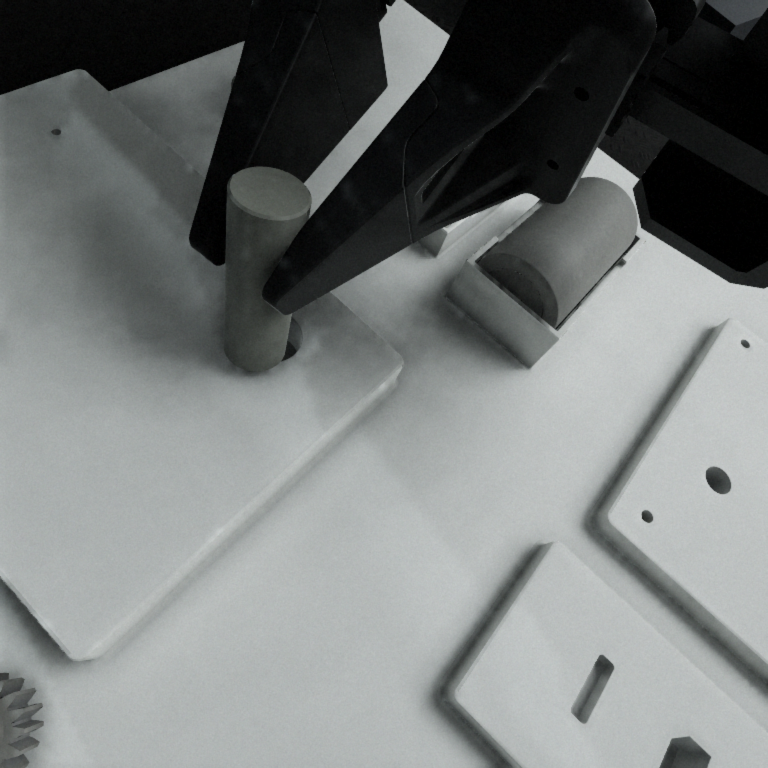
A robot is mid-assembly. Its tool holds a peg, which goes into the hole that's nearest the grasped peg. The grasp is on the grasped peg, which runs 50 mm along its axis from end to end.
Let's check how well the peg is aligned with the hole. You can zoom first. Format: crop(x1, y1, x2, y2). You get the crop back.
crop(130, 100, 470, 440)
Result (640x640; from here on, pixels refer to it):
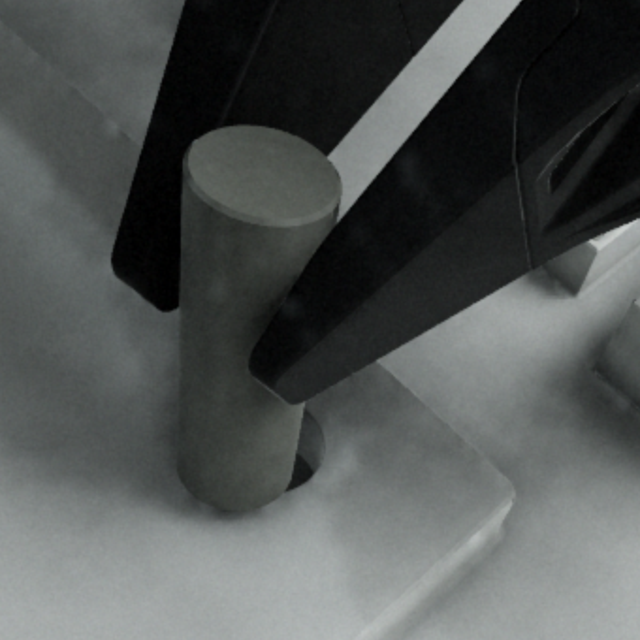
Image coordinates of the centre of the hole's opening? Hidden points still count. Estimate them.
x=267, y=443
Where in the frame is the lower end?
x=235, y=467
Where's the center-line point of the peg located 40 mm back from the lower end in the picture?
x=257, y=244
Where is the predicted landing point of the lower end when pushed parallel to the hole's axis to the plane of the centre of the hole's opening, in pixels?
x=235, y=476
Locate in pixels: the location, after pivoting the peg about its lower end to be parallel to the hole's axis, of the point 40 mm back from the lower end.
x=235, y=281
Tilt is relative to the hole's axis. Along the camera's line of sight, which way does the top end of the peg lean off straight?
Away from the camera
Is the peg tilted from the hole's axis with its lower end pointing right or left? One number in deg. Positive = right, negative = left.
-3
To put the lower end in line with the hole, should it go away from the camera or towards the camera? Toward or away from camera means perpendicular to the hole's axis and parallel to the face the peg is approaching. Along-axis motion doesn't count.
Away
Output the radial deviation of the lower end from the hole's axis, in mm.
7.5 mm
